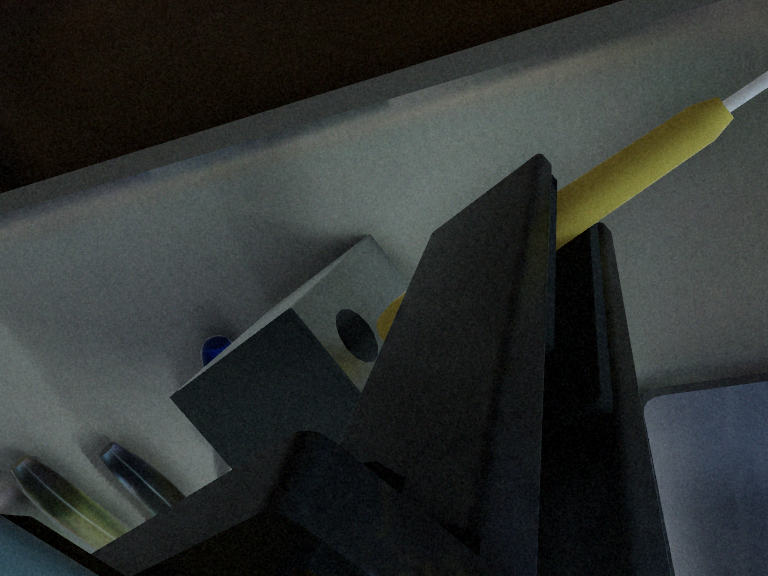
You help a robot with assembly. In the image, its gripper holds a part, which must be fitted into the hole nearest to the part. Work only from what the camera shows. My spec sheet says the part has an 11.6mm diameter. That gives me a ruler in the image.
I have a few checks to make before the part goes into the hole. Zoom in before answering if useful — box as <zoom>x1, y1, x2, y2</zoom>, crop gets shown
<zoom>310, 280, 420, 390</zoom>
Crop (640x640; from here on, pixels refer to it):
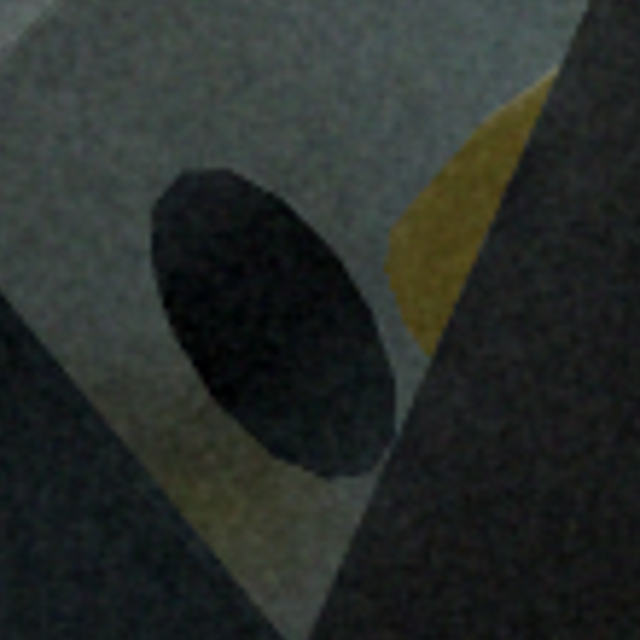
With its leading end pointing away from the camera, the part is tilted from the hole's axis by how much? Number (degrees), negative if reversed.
7
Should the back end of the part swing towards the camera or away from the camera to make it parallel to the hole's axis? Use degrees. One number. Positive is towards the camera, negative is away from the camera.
-7
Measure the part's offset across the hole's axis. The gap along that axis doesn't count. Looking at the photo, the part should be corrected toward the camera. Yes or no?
Yes
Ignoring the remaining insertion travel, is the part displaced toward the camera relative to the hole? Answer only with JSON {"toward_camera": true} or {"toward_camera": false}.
{"toward_camera": false}
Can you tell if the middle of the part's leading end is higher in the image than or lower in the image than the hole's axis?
lower
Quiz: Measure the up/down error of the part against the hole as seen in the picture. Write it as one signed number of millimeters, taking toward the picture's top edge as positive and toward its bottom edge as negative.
-3.6 mm
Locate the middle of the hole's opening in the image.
[276, 321]
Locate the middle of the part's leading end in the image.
[435, 322]
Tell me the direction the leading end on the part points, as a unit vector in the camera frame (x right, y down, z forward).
[-0.67, 0.49, 0.55]
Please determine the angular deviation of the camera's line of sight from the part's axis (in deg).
54°
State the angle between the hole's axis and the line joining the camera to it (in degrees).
59°
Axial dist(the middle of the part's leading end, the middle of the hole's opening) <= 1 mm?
no
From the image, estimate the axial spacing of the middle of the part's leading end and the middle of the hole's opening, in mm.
4.2 mm
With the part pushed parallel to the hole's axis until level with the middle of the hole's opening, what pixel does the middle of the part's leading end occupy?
[364, 368]
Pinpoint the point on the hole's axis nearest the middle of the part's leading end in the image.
[348, 273]
